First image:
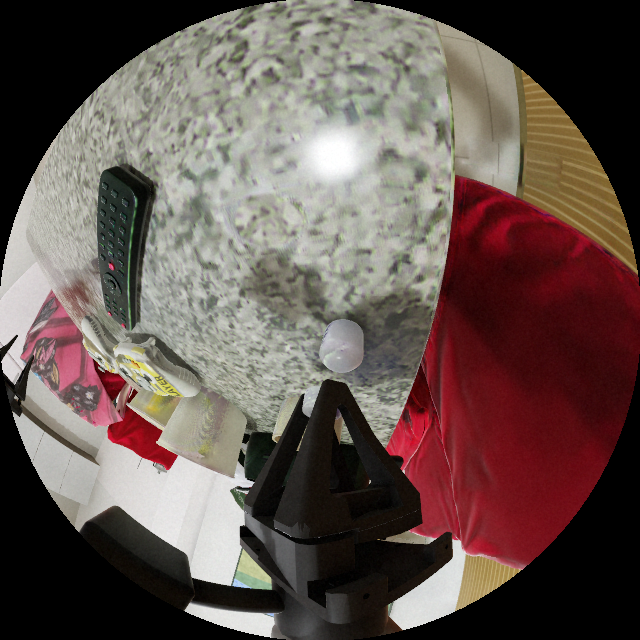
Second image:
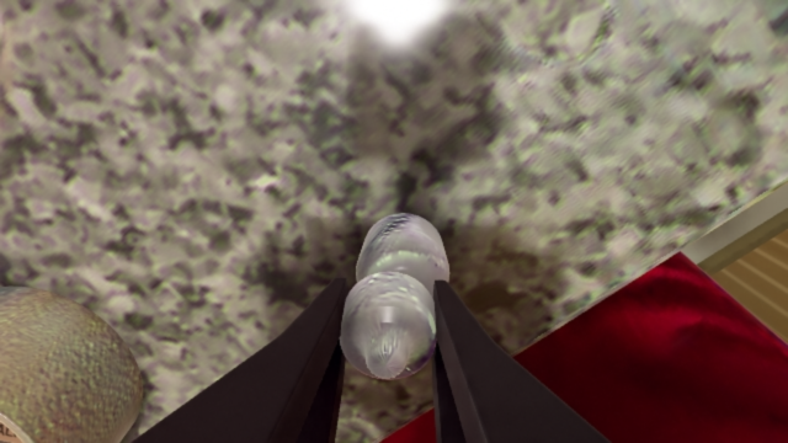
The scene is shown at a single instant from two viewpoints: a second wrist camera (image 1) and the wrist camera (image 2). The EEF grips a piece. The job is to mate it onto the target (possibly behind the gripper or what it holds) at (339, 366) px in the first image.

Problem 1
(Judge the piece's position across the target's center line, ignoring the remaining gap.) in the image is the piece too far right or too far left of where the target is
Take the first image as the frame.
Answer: too far left
